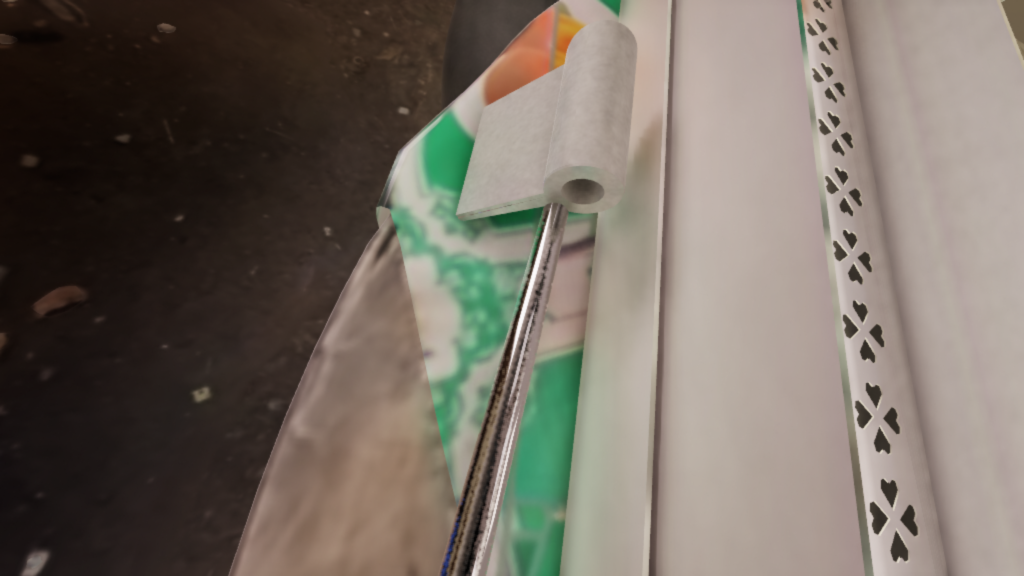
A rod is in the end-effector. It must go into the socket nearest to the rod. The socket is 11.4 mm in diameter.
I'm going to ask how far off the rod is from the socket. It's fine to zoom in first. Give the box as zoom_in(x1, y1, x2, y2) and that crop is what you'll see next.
zoom_in(500, 150, 630, 280)
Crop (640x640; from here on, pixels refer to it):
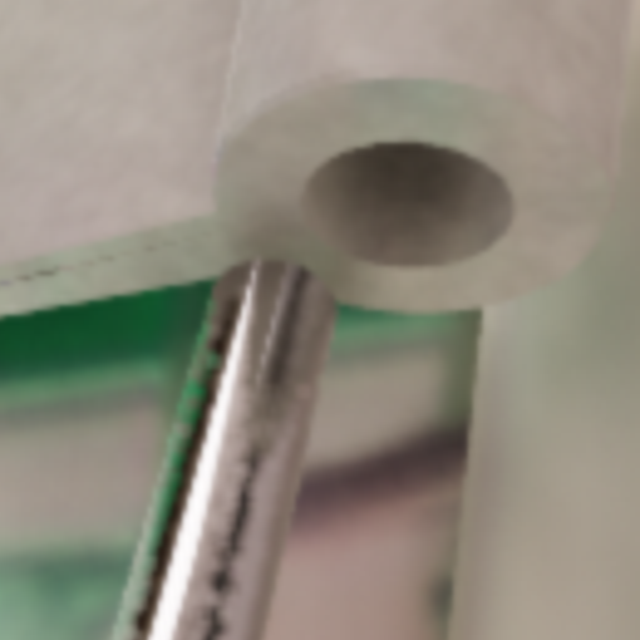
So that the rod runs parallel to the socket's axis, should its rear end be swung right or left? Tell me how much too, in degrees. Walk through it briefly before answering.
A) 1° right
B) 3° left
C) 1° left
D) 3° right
Leading end at (273,307)
10 mm back along its center line: (240,434)
If it were straight, that would be at (249,460)
The difference has a component of 10.4 px left
At about 17.73 px/mm, that's 10.4 / 17.73 = 0.6 mm
Its rear end leans asin(0.6 / 10) = 3° that way, so its leading end points right
Final answer: D
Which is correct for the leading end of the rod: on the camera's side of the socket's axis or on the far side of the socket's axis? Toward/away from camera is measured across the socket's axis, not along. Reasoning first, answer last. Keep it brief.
Leading end at (273,307), socket at (405,208)
Gap along the axis ≈ 2.5 mm
Pushed straight in, it lands at (279,271)
Its miss has a component of 75.9 px away from the camera
Scale that way ≈ 10.11 px/mm
Offset = 75.9 / 10.11 = 7.5 mm
Final answer: Far side
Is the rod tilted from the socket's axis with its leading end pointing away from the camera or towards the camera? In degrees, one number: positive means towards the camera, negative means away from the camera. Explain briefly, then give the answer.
If it were straight, the rod would be seen about 59° from end-on
It's seen about 45° from end-on
Its rear end leans 59 - 45 = 14° towards the camera, so its leading end points away from the camera
Final answer: -14
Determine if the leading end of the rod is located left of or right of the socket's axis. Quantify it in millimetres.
Left, 6.5 mm
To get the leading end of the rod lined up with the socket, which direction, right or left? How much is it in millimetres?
Right, 6.5 mm
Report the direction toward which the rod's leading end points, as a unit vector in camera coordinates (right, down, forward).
[0.25, -0.83, 0.50]
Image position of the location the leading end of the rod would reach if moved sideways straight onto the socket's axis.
(400,247)
